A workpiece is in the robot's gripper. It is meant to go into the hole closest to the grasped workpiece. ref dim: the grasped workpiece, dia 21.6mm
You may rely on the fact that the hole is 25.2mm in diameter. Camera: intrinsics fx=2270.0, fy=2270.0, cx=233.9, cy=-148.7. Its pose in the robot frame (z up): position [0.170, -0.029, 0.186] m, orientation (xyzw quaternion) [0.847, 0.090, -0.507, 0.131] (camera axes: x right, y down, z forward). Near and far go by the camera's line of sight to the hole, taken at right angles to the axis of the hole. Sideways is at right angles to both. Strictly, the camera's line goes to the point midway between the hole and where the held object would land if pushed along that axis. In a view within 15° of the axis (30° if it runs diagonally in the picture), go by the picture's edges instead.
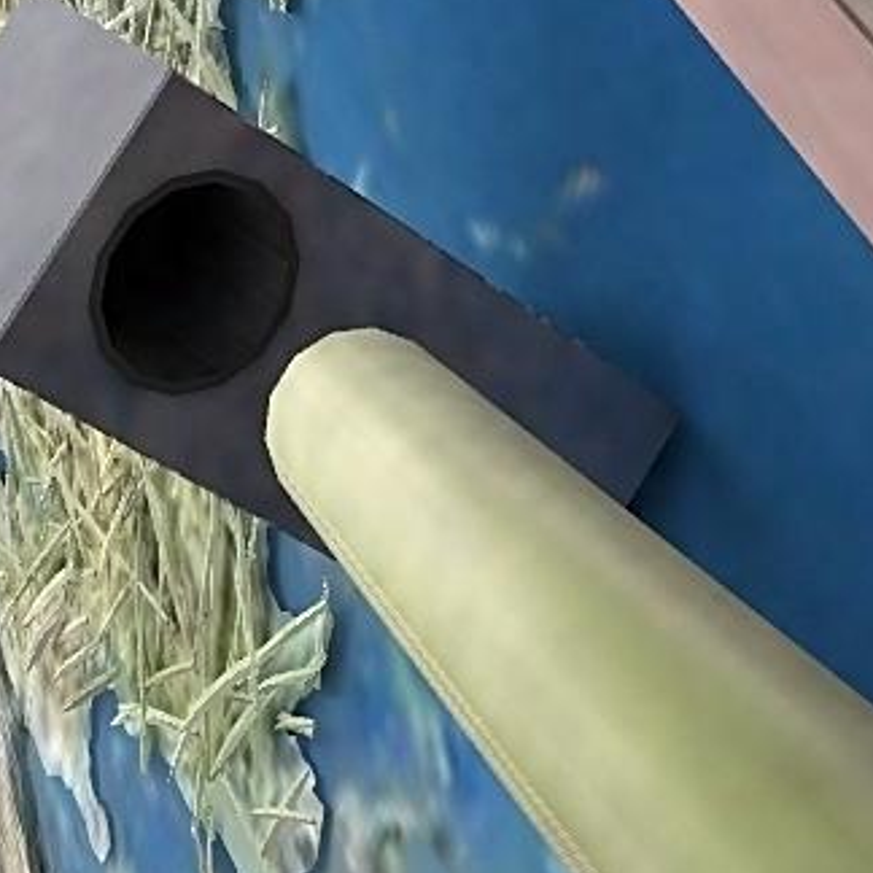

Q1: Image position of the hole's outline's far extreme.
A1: [263, 335]
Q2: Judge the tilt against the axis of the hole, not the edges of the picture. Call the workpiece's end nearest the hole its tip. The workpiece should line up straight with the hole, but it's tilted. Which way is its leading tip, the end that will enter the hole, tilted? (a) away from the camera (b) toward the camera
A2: a
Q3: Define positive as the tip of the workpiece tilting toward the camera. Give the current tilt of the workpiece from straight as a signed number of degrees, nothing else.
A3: -22
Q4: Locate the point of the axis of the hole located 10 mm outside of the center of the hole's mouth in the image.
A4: [235, 313]
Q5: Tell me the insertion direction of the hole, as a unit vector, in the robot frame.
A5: [-0.99, -0.10, 0.00]
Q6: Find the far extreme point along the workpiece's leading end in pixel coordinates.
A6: [435, 484]
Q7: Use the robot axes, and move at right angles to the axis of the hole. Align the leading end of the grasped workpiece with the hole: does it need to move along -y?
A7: No
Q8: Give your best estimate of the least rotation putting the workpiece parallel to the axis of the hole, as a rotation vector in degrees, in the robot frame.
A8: [-2, 17, -14]
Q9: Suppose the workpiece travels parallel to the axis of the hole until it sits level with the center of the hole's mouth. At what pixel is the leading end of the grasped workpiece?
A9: [235, 327]
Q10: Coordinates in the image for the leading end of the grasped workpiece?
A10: [361, 425]
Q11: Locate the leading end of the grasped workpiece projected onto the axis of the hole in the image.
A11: [320, 378]
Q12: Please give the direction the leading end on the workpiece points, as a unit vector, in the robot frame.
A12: [-0.90, -0.33, -0.29]
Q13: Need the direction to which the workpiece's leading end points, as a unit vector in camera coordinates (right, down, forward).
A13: [-0.17, 0.02, 0.99]
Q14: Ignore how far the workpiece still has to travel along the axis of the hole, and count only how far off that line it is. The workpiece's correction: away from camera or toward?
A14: Toward the camera.
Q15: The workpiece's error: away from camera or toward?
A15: Away from the camera.
